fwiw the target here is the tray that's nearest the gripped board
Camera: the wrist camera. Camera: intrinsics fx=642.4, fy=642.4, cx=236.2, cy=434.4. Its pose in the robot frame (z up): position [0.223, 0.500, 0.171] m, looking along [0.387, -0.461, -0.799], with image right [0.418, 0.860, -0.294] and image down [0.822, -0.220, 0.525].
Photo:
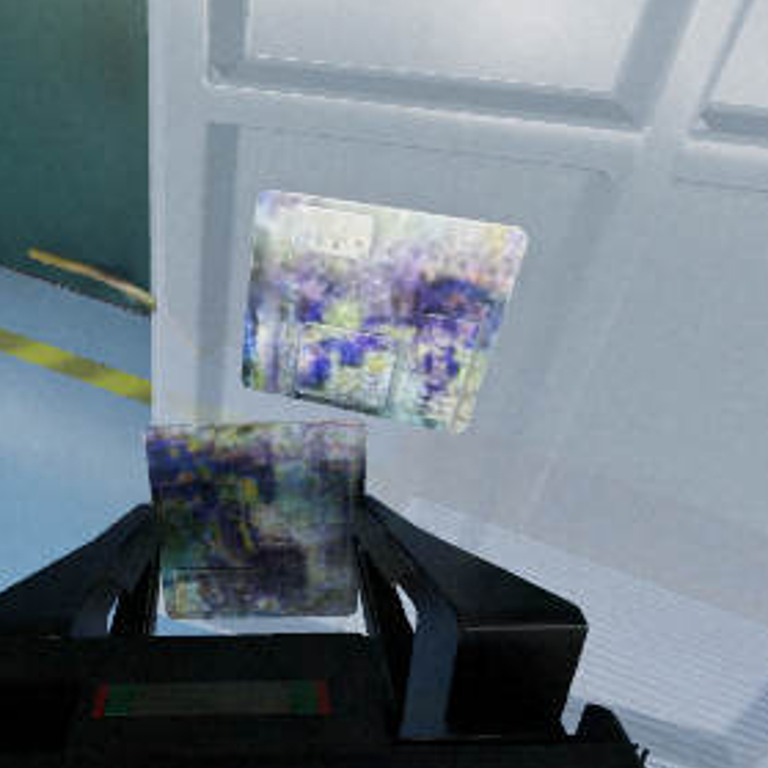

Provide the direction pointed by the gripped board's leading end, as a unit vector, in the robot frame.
[-0.04, -0.29, -0.96]
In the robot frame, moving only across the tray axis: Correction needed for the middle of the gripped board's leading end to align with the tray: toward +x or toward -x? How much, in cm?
-x, 0.4 cm
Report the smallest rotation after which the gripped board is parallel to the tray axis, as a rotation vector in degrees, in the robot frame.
[17, -2, 0]
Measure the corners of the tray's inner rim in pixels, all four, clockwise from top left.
x=204, y=118, x=628, y=170, x=425, y=691, x=187, y=620
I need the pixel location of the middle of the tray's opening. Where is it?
x=338, y=465
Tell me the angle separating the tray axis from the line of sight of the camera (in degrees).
36 degrees
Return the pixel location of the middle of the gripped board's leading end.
x=258, y=527
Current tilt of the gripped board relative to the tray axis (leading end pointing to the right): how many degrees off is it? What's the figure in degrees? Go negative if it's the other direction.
-15
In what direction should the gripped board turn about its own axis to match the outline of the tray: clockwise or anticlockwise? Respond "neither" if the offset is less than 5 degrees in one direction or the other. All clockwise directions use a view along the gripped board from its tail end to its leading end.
clockwise
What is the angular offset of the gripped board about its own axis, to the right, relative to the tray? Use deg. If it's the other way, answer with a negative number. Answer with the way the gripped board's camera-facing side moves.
-7
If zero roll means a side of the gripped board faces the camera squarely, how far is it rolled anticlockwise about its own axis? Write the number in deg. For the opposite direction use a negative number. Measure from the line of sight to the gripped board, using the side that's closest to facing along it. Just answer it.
0
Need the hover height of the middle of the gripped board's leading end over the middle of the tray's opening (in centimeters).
1.8 cm
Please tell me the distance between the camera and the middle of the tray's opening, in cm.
18.5 cm
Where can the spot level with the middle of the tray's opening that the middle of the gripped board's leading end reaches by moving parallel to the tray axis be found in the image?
x=273, y=490
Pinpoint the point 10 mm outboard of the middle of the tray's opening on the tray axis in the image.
x=332, y=486
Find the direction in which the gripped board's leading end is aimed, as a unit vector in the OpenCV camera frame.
[0.02, -0.47, 0.88]
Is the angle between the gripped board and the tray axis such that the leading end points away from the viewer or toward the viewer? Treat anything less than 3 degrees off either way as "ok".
away
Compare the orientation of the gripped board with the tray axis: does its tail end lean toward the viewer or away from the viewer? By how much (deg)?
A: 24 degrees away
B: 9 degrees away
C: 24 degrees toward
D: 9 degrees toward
D
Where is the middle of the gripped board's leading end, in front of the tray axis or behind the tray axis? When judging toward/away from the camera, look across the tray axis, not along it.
behind
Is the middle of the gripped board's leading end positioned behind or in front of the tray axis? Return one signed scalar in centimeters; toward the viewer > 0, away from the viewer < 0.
-1.7
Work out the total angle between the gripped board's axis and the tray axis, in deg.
17 degrees
